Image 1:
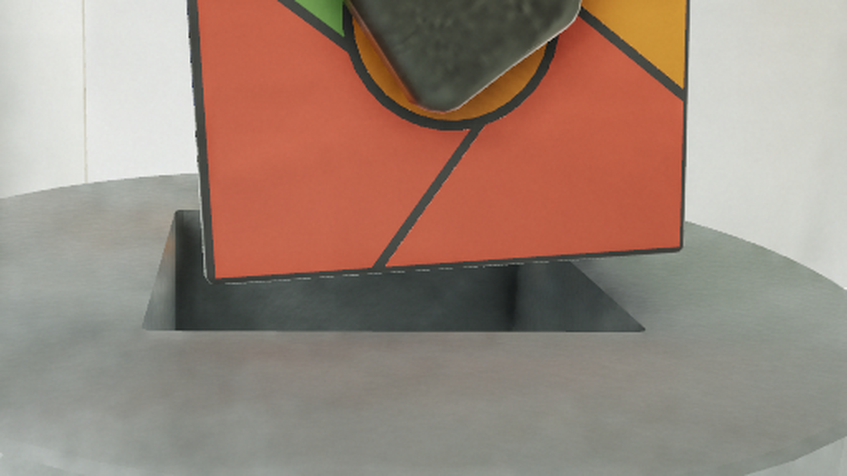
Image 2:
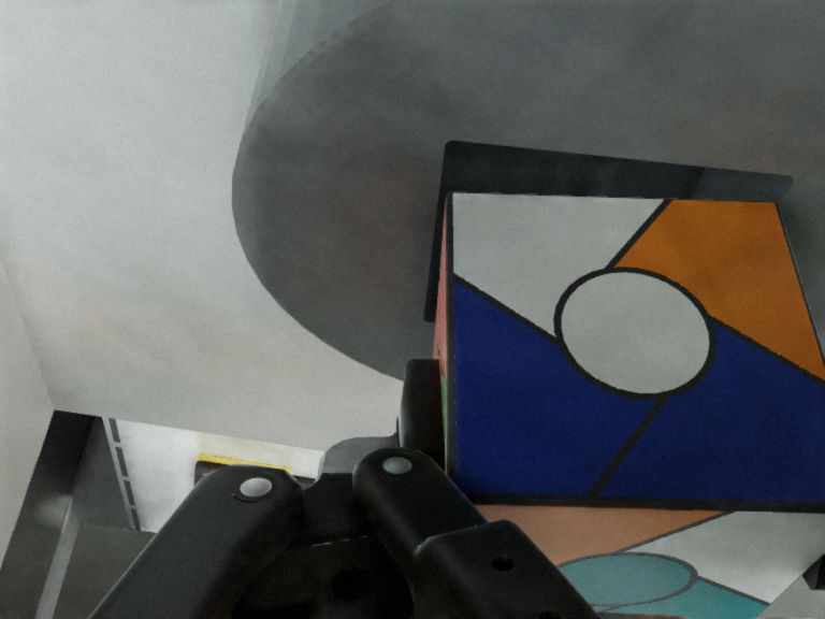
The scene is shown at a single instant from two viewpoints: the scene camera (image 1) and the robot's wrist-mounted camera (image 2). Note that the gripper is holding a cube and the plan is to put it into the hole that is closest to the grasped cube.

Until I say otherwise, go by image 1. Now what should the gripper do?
Swing the cube's tail end 5° right and 3° to the near side, pivoting on its leading end. Move the cube 4.9 mm left and 1.9 mm to the near side. Then guide it straight in.
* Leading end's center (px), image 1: (411, 226)
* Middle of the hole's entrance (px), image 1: (375, 261)
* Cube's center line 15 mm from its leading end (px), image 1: (408, 121)
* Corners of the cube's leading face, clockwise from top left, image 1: (207, 206), (540, 188), (688, 253), (205, 287)
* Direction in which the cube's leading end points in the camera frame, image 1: [0.02, 0.98, 0.19]
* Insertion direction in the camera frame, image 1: [-0.06, 0.97, 0.25]
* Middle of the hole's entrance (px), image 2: (582, 259)
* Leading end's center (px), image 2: (583, 295)
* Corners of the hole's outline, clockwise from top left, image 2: (445, 139), (796, 176), (685, 349), (423, 321)
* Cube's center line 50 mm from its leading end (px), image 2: (612, 537)
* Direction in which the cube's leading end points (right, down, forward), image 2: [0.02, -0.80, 0.59]
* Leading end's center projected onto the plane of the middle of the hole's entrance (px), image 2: (583, 274)
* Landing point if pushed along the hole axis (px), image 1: (409, 259)
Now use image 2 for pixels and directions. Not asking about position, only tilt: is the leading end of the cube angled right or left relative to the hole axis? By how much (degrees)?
Left, 5°
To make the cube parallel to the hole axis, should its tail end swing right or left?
Left
